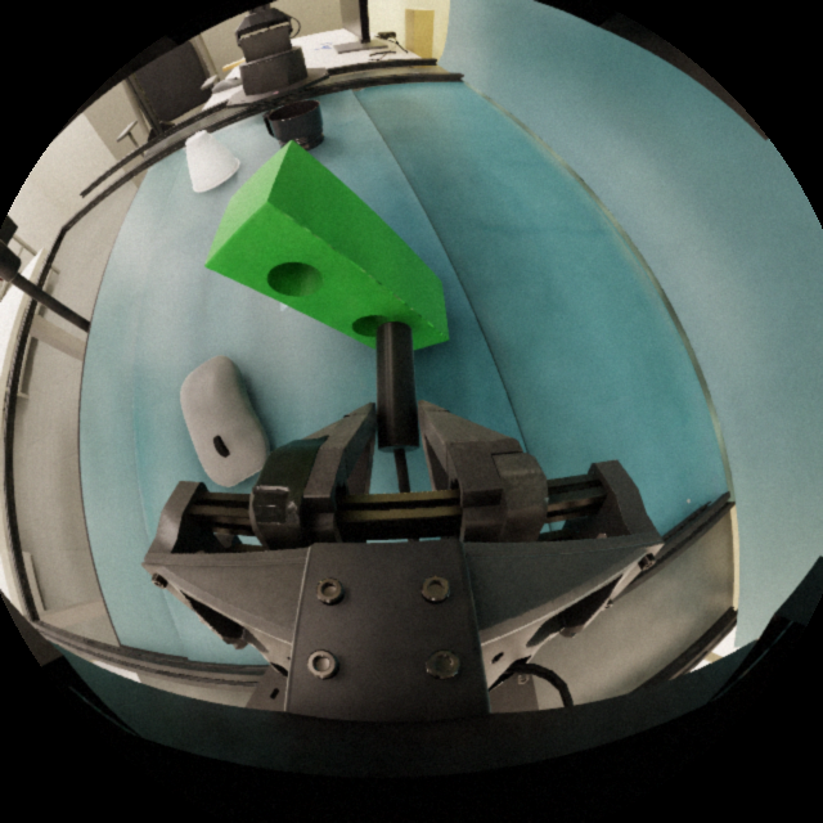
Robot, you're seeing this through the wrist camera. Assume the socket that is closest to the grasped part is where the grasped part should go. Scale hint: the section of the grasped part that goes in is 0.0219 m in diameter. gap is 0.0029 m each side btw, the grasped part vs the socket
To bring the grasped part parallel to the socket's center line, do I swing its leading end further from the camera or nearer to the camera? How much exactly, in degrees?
Nearer, 5°
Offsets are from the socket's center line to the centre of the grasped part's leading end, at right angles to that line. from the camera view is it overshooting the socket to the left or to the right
to the right
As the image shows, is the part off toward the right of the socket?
Yes
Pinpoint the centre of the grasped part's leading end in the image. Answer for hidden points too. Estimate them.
[393, 330]
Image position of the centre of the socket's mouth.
[374, 326]
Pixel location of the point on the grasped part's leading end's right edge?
[412, 330]
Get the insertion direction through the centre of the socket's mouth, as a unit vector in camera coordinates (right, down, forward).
[-0.06, -0.97, 0.22]
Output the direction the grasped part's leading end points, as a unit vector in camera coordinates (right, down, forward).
[-0.06, -0.95, 0.31]
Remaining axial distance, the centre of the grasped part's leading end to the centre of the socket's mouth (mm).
4 mm
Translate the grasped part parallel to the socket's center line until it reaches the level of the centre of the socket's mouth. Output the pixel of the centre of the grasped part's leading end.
[393, 325]
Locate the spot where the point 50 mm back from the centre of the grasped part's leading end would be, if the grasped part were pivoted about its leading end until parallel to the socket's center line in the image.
[397, 411]
